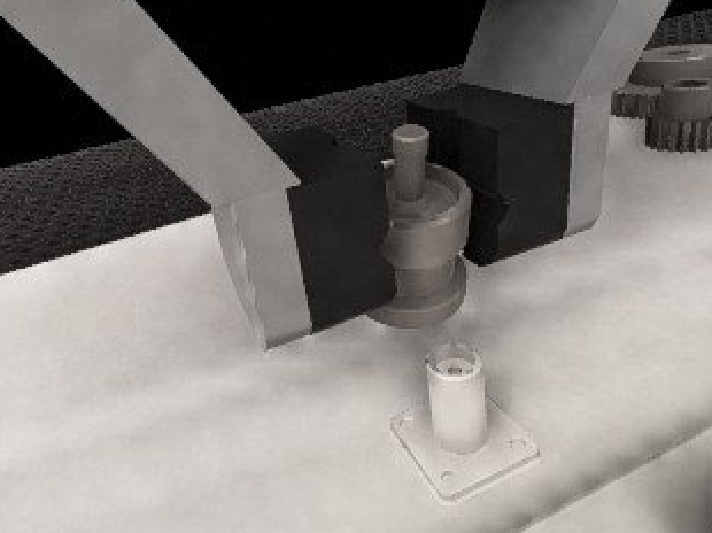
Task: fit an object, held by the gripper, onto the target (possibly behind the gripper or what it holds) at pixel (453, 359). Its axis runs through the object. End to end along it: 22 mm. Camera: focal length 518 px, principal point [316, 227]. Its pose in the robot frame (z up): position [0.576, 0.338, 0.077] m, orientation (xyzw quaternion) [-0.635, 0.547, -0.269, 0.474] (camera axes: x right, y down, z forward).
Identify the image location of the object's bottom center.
[406, 287]
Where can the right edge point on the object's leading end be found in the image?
[465, 288]
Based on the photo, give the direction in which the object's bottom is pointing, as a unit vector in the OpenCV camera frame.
[0.08, 0.80, 0.60]
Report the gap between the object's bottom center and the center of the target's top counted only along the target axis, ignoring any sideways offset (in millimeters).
17
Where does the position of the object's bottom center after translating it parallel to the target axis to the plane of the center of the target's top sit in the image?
[419, 389]
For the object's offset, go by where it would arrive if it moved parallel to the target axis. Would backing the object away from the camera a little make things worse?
No
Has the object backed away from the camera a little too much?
No
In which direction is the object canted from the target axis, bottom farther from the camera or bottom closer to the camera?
farther
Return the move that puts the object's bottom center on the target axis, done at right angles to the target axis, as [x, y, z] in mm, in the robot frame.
[6.8, -4.6, 0.0]
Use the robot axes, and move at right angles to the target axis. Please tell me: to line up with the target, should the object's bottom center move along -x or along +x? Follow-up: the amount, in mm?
7 mm +x
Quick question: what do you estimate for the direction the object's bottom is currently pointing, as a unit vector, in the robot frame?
[0.18, 0.14, -0.97]
